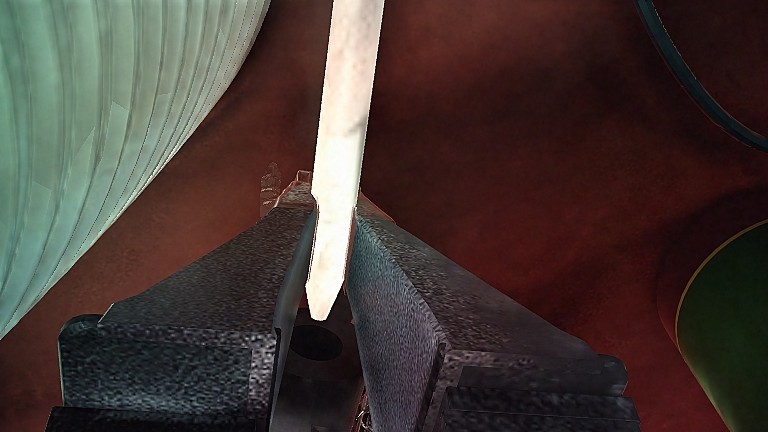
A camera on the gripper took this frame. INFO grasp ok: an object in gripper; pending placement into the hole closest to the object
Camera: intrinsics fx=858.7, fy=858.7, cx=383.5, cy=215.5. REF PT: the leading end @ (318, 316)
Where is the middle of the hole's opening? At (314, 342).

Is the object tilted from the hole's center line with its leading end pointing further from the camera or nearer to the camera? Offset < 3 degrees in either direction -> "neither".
Nearer
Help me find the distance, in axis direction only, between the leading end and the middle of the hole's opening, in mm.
3
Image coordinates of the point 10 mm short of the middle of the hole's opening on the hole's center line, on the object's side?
(324, 305)
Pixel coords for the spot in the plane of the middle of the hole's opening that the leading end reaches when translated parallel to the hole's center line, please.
(315, 328)
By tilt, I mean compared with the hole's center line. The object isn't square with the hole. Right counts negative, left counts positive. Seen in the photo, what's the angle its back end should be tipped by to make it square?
-6.4°
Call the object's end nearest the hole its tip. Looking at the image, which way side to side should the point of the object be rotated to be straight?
Left
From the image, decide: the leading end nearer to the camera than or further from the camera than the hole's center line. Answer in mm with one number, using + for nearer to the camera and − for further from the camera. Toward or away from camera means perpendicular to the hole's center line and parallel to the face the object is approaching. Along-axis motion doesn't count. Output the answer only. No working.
-5
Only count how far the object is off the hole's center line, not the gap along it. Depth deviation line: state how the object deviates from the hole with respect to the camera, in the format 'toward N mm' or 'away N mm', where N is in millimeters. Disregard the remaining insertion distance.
away 5 mm
